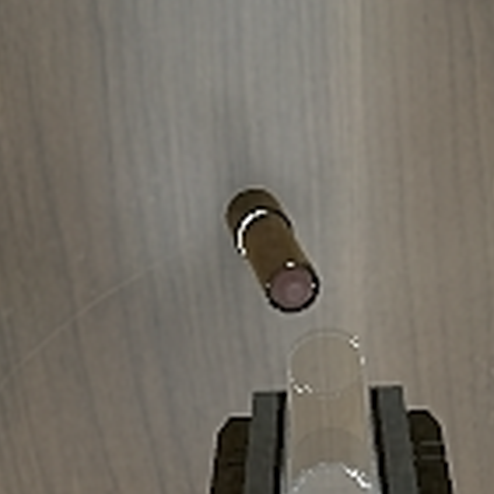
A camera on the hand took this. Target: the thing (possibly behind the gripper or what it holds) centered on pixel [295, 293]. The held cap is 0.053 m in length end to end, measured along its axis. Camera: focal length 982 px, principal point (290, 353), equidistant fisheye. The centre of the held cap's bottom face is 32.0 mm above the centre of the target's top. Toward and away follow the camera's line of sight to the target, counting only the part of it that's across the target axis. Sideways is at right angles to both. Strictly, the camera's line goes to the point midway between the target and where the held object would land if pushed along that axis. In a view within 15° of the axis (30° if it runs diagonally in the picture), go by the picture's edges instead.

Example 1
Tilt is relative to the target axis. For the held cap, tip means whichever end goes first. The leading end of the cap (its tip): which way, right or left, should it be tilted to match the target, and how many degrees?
Left, 13°

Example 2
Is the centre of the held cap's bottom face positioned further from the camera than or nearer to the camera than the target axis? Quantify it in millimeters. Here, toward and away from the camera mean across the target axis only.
further, 3 mm

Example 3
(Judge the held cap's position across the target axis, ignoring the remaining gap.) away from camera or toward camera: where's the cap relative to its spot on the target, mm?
away from camera, 3 mm

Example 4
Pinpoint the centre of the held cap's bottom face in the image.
(326, 360)

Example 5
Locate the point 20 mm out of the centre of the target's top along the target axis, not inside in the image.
(313, 326)

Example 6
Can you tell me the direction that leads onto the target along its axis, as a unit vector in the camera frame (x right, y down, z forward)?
[-0.21, -0.46, 0.86]

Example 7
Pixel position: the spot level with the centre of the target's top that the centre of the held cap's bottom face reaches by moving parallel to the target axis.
(296, 303)
